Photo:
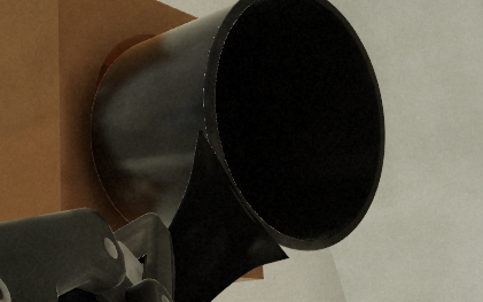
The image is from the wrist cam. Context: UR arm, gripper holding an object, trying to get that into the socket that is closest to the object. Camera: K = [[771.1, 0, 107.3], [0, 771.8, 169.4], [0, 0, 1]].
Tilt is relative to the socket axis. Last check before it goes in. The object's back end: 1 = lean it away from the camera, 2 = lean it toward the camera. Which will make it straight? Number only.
1
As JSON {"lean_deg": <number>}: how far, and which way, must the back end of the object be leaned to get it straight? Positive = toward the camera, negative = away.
{"lean_deg": -9}
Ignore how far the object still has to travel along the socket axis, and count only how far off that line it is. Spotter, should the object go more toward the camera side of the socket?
No
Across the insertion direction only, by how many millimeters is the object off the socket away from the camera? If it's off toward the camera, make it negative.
-10 mm
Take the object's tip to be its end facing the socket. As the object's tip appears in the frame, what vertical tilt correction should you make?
Tip tilted down
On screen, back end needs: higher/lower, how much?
Higher, 4°
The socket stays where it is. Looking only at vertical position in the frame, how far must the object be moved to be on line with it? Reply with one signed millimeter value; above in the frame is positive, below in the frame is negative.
+3 mm
